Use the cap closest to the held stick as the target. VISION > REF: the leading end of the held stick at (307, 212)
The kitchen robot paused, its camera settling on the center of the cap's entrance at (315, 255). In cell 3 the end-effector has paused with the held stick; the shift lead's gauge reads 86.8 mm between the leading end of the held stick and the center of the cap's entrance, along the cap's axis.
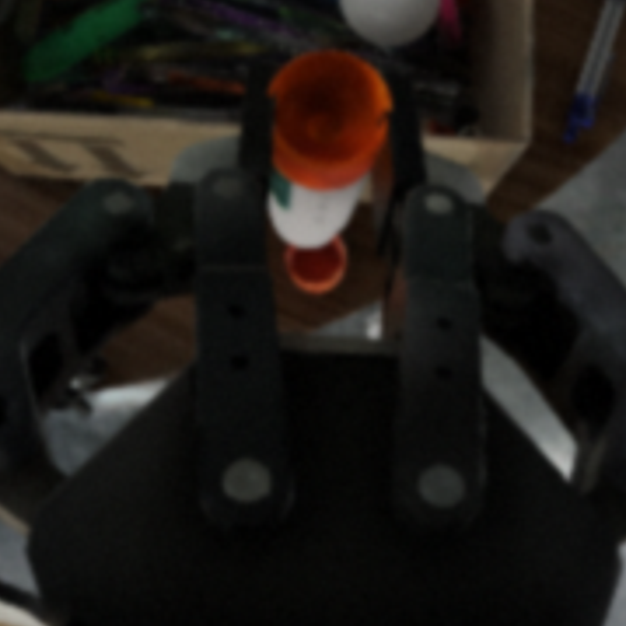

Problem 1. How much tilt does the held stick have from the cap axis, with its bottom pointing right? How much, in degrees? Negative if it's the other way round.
-5
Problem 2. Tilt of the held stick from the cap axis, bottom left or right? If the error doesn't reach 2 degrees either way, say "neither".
left
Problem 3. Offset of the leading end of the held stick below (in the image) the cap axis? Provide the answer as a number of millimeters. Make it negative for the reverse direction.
-0.4
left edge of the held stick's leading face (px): (271, 211)
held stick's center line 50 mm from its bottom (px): (316, 170)
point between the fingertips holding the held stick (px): (324, 100)
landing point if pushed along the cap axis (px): (315, 254)
